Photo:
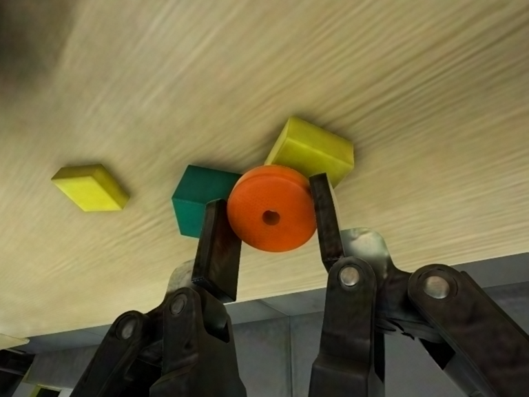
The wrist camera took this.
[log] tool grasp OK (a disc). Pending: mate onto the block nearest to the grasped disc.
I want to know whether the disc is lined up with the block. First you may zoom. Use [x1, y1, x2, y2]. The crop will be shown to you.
[220, 60, 450, 290]
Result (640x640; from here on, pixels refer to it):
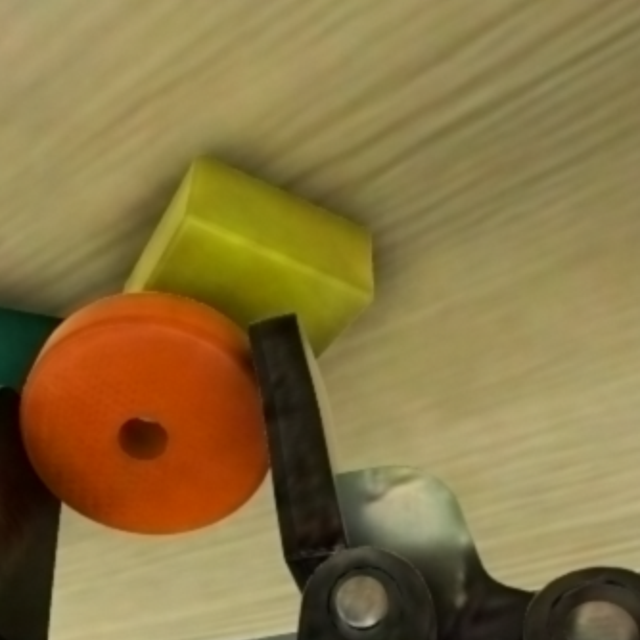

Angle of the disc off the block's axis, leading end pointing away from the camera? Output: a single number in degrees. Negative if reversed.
19

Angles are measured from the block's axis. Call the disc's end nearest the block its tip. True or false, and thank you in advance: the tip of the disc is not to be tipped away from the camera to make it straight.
True

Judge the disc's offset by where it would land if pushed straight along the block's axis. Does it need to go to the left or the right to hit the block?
right

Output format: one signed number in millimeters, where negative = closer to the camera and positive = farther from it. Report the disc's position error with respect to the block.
5.7

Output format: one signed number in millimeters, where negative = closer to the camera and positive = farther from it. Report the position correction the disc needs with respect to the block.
-5.7

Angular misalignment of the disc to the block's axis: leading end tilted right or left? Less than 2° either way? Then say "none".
none

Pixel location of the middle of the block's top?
(232, 327)

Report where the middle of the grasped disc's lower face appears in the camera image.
(152, 400)

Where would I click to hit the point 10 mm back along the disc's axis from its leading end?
(144, 436)

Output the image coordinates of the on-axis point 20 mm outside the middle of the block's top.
(221, 427)

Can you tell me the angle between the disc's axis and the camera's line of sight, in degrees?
32

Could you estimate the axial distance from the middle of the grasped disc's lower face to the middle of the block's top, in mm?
12.4

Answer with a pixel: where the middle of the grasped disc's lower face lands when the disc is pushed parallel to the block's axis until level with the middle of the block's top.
(163, 342)

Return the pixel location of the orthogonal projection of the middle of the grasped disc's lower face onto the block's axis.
(225, 387)
